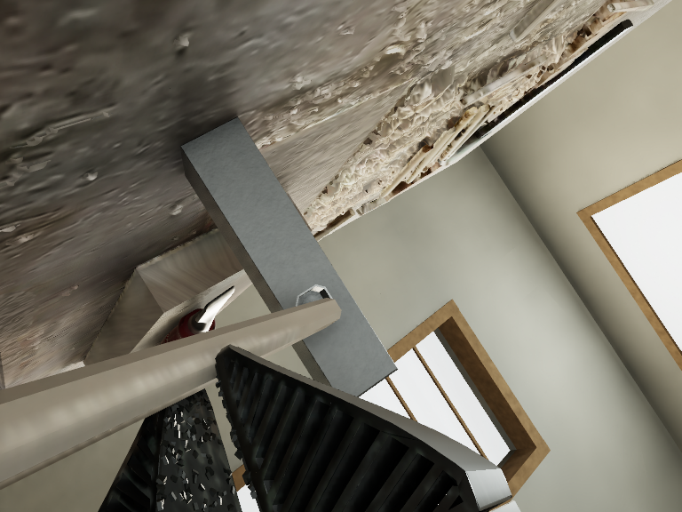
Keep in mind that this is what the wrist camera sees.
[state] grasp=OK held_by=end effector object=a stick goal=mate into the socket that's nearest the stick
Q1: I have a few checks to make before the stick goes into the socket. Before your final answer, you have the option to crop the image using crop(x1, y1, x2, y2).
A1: crop(270, 260, 390, 380)
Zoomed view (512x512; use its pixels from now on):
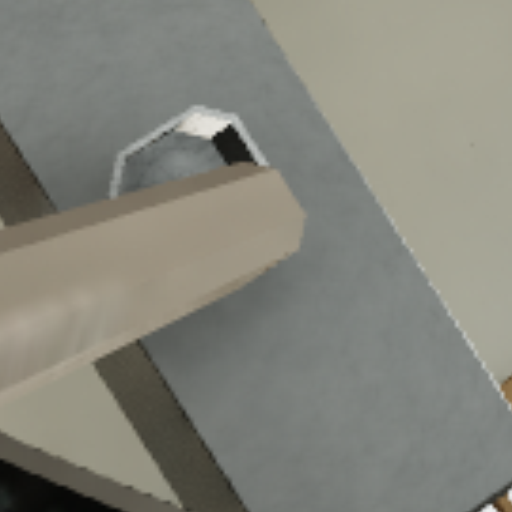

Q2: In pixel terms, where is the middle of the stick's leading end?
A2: (239, 225)

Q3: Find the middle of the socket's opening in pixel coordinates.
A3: (191, 184)

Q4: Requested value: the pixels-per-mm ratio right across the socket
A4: 11.3

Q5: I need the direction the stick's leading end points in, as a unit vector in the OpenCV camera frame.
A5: [0.21, 0.01, 0.98]

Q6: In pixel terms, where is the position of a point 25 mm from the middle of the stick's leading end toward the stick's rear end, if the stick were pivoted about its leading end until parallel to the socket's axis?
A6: (301, 196)

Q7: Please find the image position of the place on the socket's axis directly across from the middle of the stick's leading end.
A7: (219, 167)

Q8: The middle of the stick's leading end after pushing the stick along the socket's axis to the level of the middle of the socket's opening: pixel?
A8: (210, 238)

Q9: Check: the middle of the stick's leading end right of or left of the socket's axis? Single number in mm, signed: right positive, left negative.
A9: 1.7

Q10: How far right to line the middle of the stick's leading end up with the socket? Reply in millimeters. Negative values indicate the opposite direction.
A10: -1.7

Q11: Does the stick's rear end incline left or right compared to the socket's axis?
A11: Left

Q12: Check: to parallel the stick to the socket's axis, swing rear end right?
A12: Yes

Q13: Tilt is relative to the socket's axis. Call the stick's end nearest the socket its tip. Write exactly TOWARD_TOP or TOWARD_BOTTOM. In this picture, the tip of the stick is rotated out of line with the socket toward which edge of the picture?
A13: TOWARD_TOP

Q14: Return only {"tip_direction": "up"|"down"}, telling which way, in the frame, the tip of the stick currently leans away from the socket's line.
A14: {"tip_direction": "up"}

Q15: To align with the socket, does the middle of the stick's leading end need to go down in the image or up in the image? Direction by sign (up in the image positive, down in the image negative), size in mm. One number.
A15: 4.8

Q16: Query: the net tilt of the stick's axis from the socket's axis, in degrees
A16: 26
